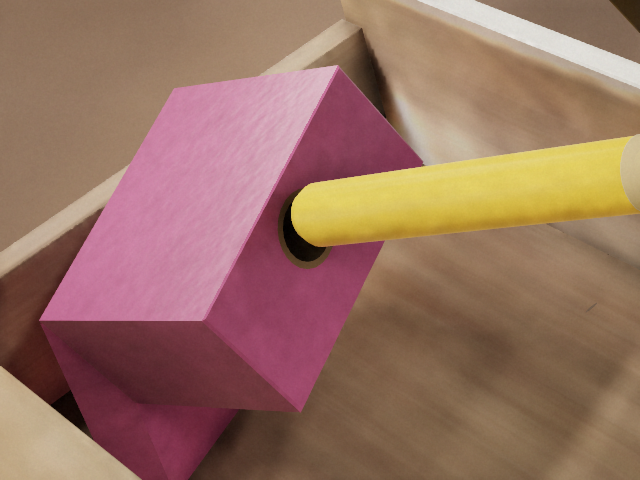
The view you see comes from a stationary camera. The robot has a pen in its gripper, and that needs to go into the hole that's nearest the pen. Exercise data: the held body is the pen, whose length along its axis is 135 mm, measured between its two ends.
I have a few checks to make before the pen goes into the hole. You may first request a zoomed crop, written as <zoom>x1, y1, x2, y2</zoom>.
<zoom>210, 60, 530, 380</zoom>
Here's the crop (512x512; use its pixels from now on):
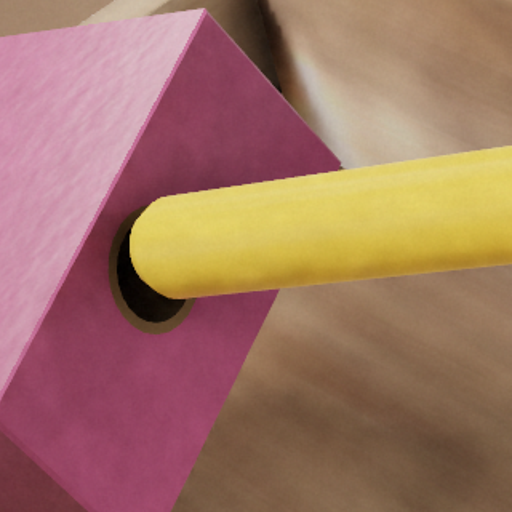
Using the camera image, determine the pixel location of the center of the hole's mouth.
(155, 269)
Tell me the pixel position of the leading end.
(159, 248)
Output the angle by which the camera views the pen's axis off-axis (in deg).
42.4
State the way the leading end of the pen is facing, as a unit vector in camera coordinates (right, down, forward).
[-0.67, 0.08, 0.74]
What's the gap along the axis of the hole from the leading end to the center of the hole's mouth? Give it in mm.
7 mm
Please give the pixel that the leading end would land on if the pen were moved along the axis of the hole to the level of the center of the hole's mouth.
(126, 250)
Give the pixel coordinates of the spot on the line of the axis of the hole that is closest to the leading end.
(189, 267)
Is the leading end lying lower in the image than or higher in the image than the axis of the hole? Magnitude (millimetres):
3 mm higher
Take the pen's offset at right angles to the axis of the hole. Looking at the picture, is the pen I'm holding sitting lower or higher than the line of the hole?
higher
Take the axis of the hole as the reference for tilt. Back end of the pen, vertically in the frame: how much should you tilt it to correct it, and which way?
3.0°, down
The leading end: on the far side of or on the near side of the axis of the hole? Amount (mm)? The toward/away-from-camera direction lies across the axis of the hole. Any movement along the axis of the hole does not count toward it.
6 mm to the near side
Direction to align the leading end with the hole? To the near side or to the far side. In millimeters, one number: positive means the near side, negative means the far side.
-6
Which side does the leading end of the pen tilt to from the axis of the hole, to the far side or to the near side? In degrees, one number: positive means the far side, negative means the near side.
2.0
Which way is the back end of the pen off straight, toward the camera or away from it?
Toward the camera, by 2.0°.
